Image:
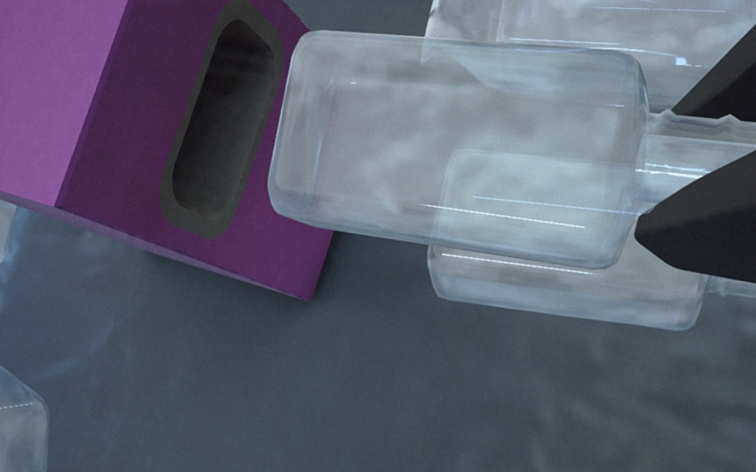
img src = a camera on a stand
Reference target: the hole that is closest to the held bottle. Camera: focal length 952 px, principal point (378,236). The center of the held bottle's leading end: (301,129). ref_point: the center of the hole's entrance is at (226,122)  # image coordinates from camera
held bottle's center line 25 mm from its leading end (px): (426,143)
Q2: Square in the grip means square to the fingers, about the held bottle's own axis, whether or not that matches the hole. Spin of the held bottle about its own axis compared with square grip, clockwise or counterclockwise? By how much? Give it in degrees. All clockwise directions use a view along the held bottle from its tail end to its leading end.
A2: 27° counterclockwise
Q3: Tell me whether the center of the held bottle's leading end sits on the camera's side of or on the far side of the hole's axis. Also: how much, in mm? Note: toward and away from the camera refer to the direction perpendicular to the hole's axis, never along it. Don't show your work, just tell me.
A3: 4 mm to the far side
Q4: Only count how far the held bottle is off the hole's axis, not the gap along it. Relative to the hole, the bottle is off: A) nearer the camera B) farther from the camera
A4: B
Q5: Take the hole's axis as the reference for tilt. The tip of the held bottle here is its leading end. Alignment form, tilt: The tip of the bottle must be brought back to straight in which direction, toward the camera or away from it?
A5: The tip must be brought back 2° toward the camera.
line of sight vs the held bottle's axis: 63°
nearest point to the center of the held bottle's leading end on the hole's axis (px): (289,138)
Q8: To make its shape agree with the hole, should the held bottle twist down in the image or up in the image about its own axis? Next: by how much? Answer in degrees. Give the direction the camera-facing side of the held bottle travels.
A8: 4° up
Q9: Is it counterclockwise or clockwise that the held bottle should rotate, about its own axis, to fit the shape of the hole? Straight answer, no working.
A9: clockwise
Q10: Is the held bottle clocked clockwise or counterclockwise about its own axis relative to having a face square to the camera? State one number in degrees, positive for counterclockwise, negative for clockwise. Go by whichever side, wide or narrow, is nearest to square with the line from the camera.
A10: -11
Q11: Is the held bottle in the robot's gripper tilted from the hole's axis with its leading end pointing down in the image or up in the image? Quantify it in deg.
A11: 6° down
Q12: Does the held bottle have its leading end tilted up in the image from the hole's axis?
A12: no
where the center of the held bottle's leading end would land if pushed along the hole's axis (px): (240,114)
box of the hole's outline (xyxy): [173, 19, 274, 219]
